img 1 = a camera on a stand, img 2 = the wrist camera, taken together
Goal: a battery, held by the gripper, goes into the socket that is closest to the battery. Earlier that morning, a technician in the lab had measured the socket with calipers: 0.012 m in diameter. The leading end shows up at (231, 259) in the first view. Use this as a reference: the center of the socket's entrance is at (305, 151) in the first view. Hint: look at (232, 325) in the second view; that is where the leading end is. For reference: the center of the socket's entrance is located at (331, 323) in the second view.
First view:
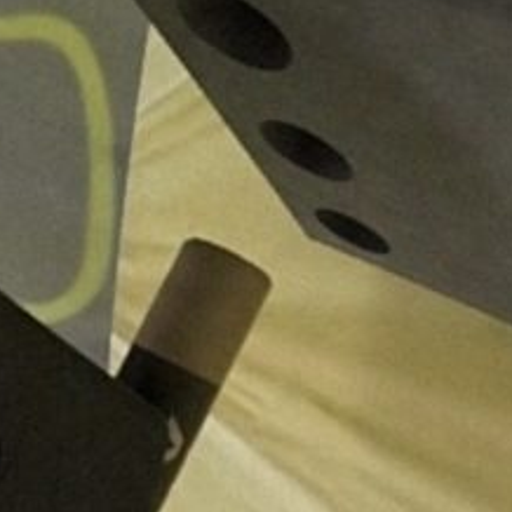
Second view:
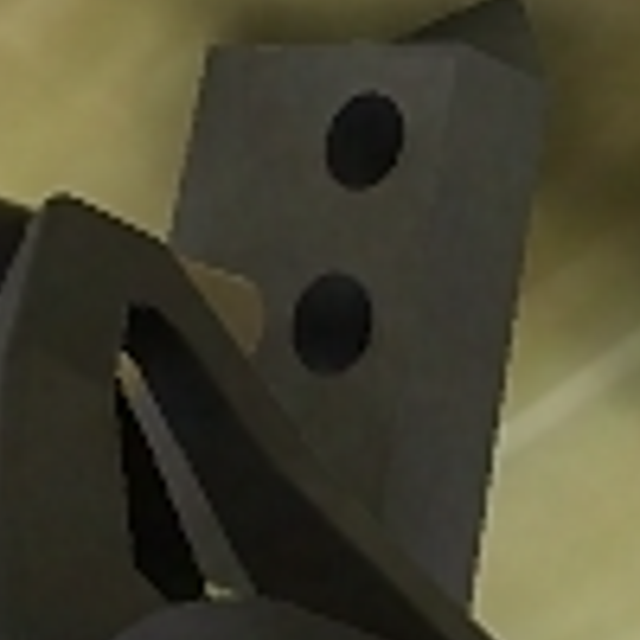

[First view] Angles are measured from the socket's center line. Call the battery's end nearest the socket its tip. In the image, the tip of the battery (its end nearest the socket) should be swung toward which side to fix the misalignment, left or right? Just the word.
right
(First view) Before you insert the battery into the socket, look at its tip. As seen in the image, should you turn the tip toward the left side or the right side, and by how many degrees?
The right side, 2.5 degrees
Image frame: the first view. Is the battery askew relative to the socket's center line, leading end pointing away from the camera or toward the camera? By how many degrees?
0.3 deg toward
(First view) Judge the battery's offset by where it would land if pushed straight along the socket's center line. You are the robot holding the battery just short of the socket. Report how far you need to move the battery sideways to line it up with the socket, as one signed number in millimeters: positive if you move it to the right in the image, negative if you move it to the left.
+1.1 mm
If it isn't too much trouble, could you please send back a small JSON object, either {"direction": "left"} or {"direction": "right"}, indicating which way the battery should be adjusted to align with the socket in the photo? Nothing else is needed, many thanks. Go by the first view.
{"direction": "right"}
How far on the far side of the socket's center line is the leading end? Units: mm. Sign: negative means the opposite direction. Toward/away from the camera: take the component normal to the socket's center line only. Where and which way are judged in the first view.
-3.0
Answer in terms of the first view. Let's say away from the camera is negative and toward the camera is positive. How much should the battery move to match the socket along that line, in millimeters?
-3.0 mm
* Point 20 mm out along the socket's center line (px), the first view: (216, 306)
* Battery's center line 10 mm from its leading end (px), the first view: (186, 345)
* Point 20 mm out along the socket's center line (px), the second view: (213, 289)
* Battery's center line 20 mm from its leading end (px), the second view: (97, 283)
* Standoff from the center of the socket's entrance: 15.3 mm
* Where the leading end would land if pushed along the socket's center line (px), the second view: (322, 350)
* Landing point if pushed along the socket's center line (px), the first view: (302, 138)
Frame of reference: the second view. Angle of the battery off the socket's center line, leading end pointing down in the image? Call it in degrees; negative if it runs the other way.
1.4
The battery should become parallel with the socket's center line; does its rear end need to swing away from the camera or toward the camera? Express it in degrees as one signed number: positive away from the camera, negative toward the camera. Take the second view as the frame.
-2.1
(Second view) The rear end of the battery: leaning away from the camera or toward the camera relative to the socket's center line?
Away
